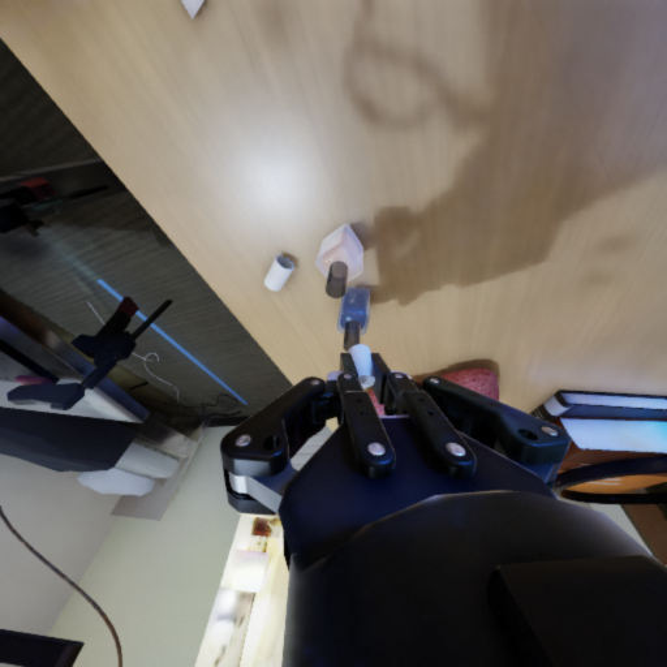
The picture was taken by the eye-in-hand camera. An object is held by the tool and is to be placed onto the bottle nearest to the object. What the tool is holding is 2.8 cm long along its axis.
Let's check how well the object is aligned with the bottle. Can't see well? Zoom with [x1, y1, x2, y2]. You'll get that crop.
[270, 300, 410, 440]
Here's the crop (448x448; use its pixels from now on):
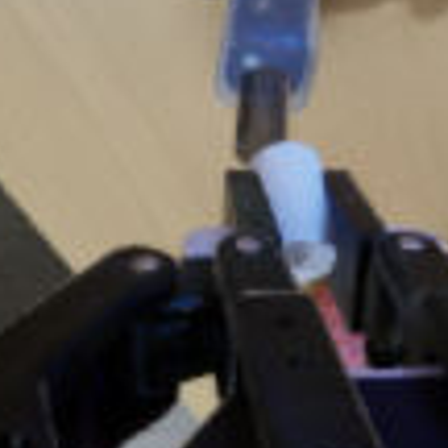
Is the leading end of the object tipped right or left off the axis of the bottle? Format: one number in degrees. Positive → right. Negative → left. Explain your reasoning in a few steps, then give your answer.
Leading end at (284, 166)
20 mm back along its center line: (295, 234)
If it were straight, that would be at (283, 234)
The difference has a component of 12.5 px right
At about 4.51 px/mm, that's 12.5 / 4.51 = 2.8 mm
Its back end leans asin(2.8 / 20) = 8° that way, so its leading end points left
=> -8
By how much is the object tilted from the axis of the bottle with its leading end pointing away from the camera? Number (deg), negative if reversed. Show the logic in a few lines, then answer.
Leading end at (284, 166)
20 mm back along its center line: (295, 234)
If it were straight, that would be at (283, 234)
The difference has a component of 0.2 px towards the camera
At about 2.62 px/mm, that's 0.2 / 2.62 = 0.1 mm
Its back end leans asin(0.1 / 20) = 0° that way
=> 0
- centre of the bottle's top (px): (260, 152)
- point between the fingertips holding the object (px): (283, 206)
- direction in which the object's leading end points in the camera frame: [-0.04, -0.70, 0.71]
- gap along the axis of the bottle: 2.8 mm
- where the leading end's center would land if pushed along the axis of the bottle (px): (285, 157)
